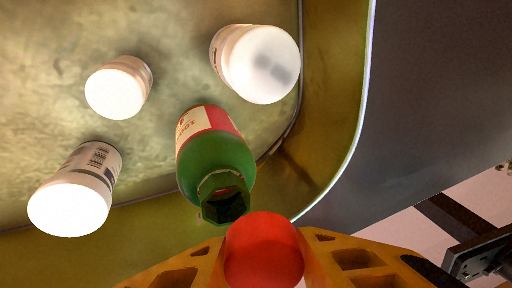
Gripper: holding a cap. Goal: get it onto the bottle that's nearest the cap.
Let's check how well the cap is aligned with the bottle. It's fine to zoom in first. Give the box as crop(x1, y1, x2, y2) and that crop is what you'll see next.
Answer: crop(170, 118, 340, 288)
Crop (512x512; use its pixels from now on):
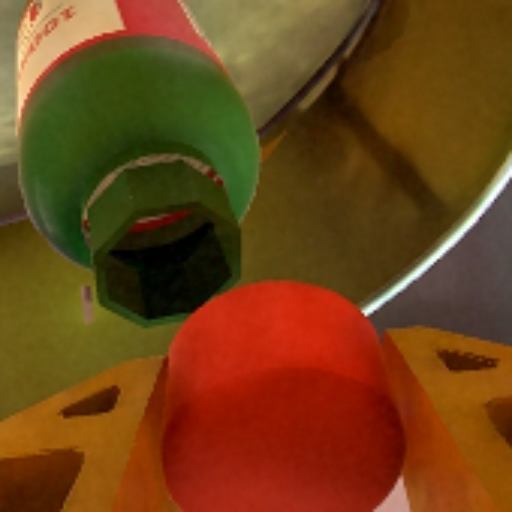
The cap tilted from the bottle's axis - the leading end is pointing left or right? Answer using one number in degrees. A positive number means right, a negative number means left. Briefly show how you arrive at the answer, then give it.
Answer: Leading end at [274, 366]
10 mm back along its center line: [281, 431]
If it were straight, that would be at [300, 432]
The difference has a component of 18.4 px left
At about 8.78 px/mm, that's 18.4 / 8.78 = 2.1 mm
Its back end leans asin(2.1 / 10) = 12° that way, so its leading end points right
Answer: 12
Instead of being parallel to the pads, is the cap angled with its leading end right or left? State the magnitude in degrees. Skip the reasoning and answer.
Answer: 0 deg
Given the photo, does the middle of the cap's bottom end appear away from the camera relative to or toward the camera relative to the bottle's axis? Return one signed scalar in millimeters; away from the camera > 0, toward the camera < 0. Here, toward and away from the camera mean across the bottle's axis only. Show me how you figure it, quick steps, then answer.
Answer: Leading end at [274, 366], bottle at [169, 267]
Gap along the axis ≈ 16.7 mm
Pushed straight on, it lands at [240, 280]
Its miss has a component of 36.7 px away from the camera
Scale that way ≈ 5.33 px/mm
Offset = 36.7 / 5.33 = 6.9 mm
Answer: 6.9
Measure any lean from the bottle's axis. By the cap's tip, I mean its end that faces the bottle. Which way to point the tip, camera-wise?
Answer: Toward the camera.
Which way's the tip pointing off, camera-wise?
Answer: Away from the camera.
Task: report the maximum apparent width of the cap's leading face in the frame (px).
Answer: 215 px
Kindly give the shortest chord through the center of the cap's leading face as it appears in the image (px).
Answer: 165 px
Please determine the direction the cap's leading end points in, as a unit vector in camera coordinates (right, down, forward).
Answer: [-0.06, -0.39, 0.92]
